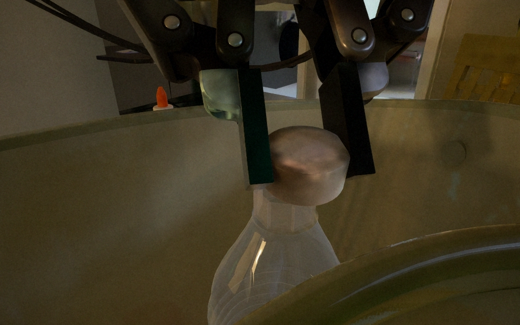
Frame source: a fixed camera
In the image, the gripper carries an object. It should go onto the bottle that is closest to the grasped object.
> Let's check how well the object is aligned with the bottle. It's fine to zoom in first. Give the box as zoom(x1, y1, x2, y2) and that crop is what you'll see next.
zoom(210, 90, 360, 240)
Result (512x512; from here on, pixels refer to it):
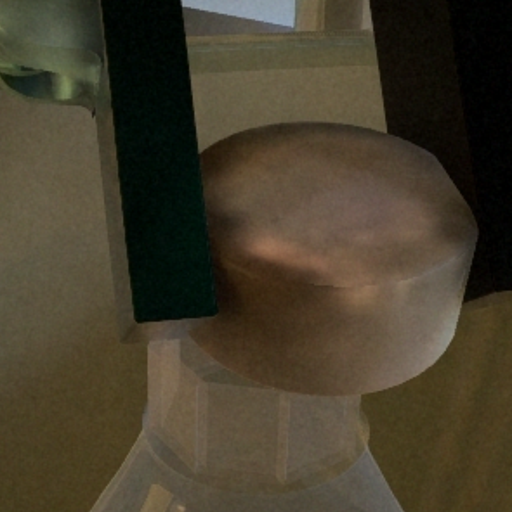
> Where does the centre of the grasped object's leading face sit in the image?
(312, 304)
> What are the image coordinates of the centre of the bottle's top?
(258, 336)
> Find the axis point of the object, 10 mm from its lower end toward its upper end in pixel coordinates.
(321, 224)
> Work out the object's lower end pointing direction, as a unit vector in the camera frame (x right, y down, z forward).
[0.00, 0.80, 0.60]
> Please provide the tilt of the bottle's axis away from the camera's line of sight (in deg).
58.4°
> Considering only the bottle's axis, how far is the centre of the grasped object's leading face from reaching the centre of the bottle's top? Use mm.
3.6 mm
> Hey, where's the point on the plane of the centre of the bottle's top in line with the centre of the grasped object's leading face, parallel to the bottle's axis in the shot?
(310, 334)
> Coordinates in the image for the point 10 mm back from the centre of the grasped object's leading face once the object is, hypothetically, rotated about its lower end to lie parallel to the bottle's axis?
(318, 215)
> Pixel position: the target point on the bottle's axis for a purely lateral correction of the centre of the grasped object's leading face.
(259, 305)
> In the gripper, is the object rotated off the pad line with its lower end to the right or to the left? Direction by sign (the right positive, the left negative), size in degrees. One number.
+0.2
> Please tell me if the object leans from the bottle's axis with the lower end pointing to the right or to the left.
Left
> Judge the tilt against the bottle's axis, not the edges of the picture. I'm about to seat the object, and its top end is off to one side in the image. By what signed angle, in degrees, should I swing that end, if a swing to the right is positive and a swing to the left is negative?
-1.7°
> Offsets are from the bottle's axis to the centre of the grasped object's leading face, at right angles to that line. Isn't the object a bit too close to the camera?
No
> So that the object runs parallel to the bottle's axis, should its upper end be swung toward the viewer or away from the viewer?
Away
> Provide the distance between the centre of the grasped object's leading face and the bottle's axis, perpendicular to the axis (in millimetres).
5.4 mm
